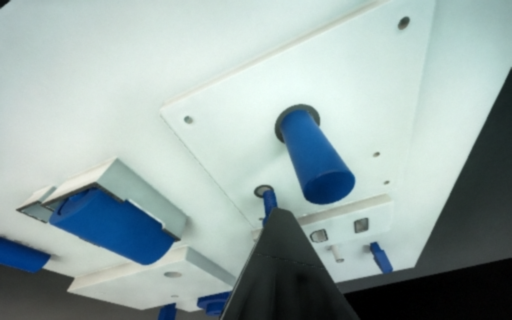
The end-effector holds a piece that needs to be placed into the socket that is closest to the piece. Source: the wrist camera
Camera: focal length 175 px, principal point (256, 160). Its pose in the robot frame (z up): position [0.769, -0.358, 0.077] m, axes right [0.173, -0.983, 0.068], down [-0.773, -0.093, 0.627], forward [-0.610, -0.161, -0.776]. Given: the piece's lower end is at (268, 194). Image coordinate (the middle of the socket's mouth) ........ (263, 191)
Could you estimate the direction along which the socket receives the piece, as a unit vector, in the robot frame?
[0.00, 0.00, -1.00]
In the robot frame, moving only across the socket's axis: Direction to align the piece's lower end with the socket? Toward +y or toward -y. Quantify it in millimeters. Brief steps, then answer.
Move to the right ≈ -3.0 mm, along [0.30, -0.95, 0.00]
Move away from the viewer ≈ -2.3 mm, along [-0.95, -0.30, 0.00]
y: -3.0 × -0.95 + -2.3 × -0.3 = 3.5 mm
So: 3.5 mm +y
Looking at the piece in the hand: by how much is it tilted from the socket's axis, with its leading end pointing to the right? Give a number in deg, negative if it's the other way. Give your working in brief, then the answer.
Leading end at (268, 194)
10 mm back along its center line: (270, 206)
If it were straight, that would be at (271, 206)
The difference has a component of 0.0 px to the left
At about 1.64 px/mm, that's 0.0 / 1.64 = 0.0 mm
Its tail end leans asin(0.0 / 10) = 0° that way
So: 0
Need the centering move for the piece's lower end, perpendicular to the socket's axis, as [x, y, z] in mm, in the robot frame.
[1.2, 3.6, 0.0]
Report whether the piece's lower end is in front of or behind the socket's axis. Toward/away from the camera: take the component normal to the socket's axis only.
Behind
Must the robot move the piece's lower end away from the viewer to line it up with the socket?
No
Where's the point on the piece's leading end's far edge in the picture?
(269, 198)
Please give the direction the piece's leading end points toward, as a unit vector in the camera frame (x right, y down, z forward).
[-0.06, -0.58, 0.81]
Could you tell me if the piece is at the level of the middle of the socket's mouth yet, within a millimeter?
Yes
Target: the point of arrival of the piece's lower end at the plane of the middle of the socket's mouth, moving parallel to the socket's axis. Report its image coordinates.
(268, 193)
